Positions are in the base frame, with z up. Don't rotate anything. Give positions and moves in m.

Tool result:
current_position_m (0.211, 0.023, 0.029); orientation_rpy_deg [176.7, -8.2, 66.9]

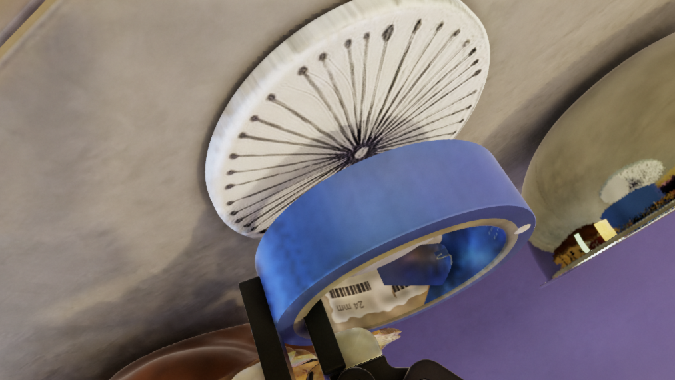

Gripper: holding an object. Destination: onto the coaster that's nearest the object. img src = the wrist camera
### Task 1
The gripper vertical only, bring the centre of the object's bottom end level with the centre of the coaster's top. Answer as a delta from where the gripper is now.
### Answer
(0.000, 0.000, -0.021)
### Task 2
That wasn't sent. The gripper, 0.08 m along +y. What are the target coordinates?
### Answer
(0.211, 0.103, 0.029)
